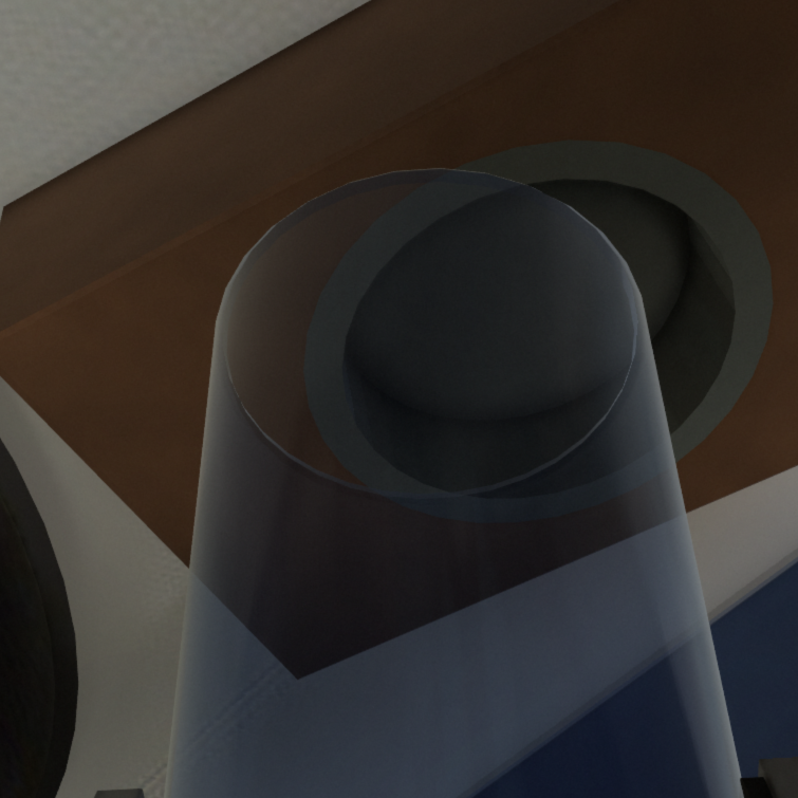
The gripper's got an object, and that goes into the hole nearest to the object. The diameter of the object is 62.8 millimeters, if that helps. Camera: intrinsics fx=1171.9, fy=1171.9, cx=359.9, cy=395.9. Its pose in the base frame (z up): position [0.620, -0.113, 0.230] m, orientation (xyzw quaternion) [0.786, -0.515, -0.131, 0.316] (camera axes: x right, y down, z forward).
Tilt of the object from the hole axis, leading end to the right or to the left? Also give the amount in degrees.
right, 8°

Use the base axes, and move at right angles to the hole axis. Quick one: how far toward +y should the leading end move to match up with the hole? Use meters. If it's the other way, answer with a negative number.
-0.0224

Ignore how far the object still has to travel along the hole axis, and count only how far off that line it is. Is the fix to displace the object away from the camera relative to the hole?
Yes

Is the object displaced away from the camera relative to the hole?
No

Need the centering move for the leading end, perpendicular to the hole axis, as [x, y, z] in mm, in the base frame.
[-0.2, -22.4, 0.0]

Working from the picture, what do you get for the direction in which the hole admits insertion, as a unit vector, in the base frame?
[0.00, 0.00, -1.00]

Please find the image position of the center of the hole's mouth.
(539, 355)

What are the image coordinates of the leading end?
(428, 349)

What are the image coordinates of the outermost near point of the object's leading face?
(363, 173)

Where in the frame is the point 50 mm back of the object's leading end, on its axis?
(441, 620)

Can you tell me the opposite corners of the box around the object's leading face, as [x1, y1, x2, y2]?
[218, 164, 641, 496]

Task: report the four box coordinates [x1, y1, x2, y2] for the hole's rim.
[344, 179, 733, 498]

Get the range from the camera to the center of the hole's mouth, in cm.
19.1 cm

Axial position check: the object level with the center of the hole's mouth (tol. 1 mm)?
no

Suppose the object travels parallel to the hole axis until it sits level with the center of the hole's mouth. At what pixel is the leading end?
(418, 313)

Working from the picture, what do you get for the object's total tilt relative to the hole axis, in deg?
8°
